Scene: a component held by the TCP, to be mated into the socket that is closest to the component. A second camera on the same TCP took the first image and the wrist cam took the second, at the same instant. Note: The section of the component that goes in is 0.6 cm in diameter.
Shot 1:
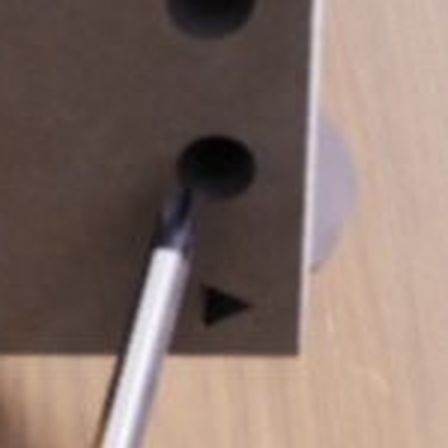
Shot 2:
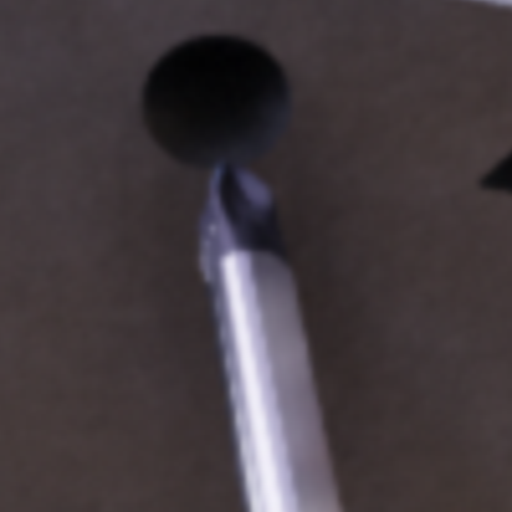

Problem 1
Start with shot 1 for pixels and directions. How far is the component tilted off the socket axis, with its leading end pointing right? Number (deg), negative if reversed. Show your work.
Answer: Leading end at x=185, y=191
30 mm back along its center line: x=140, y=356
If it were straight, that would be at x=159, y=345
The difference has a component of 16.5 px left
At about 7.82 px/mm, that's 16.5 / 7.82 = 2.1 mm
Its tail end leans asin(2.1 / 30) = 4° that way, so its leading end points right
Final answer: 4

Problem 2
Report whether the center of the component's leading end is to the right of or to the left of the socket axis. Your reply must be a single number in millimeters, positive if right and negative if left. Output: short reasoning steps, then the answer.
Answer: Leading end at x=185, y=191, socket at x=215, y=169
Gap along the axis ≈ 2.6 mm
Pushed straight in, it lands at x=187, y=179
Its miss has a component of 25.4 px left
Scale that way ≈ 7.24 px/mm
Offset = 25.4 / 7.24 = 3.5 mm
Final answer: -3.5

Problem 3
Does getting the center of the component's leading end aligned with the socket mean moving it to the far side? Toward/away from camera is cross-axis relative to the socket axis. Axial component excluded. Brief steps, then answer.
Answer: Shot 1: leading end at x=185, y=191, socket at x=215, y=169
Shot 2: leading end at x=228, y=170, socket at x=217, y=103
Let g be the gap along the axis, d the offset away from shot 1's camera, and s the offset to the right in shot 1
s ≈ -3.5 mm
In shot 1 it looks 3.3 mm out along the axis: 0.61 g + 0.79 d + 0.01 s = 3.3
In shot 2 it looks 0.3 mm across the axis (right is positive): 0.89 d + 0.46 s = 0.3
Solving: g = 2.7 mm, d = 2.1 mm
Final answer: no

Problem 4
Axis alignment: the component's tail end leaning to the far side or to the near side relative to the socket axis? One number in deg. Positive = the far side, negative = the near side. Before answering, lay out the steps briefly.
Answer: Leading end at x=185, y=191
30 mm back along its center line: x=140, y=356
If it were straight, that would be at x=159, y=345
The difference has a component of 13.8 px to the far side
At about 5.62 px/mm, that's 13.8 / 5.62 = 2.5 mm
Its tail end leans asin(2.5 / 30) = 5° that way, so its leading end points to the near side
Final answer: 5
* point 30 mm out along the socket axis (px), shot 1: x=191, y=322
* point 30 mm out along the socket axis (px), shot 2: x=240, y=323
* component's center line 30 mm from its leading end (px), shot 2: x=275, y=433
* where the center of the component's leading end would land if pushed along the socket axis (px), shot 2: x=226, y=152
